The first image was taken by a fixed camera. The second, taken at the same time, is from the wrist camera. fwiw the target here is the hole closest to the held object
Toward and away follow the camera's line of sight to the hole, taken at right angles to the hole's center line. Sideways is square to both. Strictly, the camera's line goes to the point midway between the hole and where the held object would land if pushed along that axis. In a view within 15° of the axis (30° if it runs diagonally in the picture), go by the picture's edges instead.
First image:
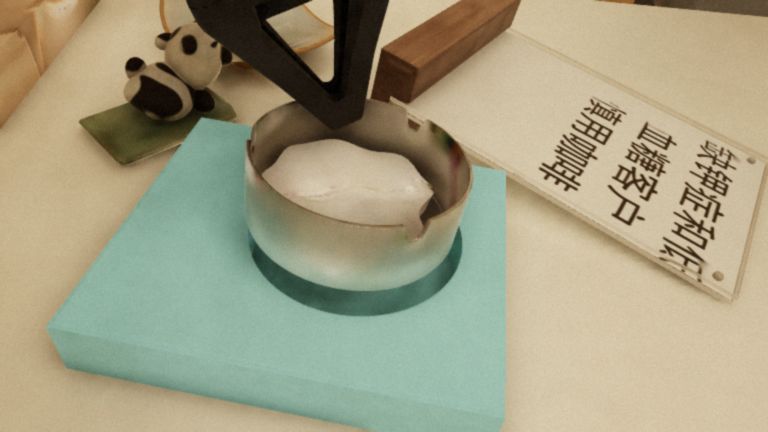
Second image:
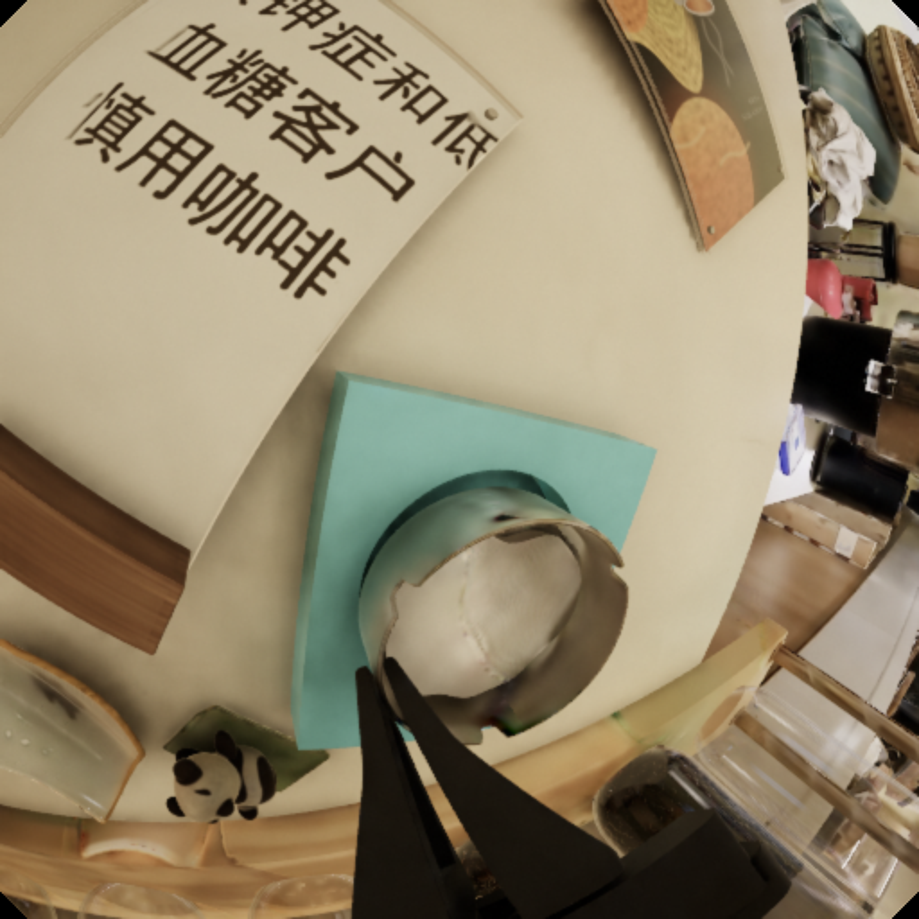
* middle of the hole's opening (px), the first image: (357, 230)
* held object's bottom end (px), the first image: (351, 215)
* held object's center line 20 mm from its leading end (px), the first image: (358, 174)
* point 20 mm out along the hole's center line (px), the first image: (360, 191)
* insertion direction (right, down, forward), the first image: [-0.10, 0.73, 0.68]
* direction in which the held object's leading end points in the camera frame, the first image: [-0.18, 0.76, 0.63]
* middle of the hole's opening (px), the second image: (478, 583)
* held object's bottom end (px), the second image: (477, 599)
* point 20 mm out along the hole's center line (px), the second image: (506, 616)
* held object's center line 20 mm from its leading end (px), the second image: (503, 631)
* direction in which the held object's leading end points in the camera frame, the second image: [-0.36, -0.23, 0.90]
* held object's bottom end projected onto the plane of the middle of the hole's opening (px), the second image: (471, 591)
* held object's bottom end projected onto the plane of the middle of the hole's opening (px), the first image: (350, 224)
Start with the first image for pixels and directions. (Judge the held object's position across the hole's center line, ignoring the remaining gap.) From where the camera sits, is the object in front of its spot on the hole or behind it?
behind
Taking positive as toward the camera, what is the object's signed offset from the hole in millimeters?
-2.6 mm
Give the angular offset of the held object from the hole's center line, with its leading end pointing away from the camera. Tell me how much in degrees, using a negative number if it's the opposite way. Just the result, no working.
-3.3
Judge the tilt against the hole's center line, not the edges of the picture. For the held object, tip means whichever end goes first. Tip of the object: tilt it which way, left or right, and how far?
4.4° to the right
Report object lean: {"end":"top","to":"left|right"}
{"end":"top","to":"right"}
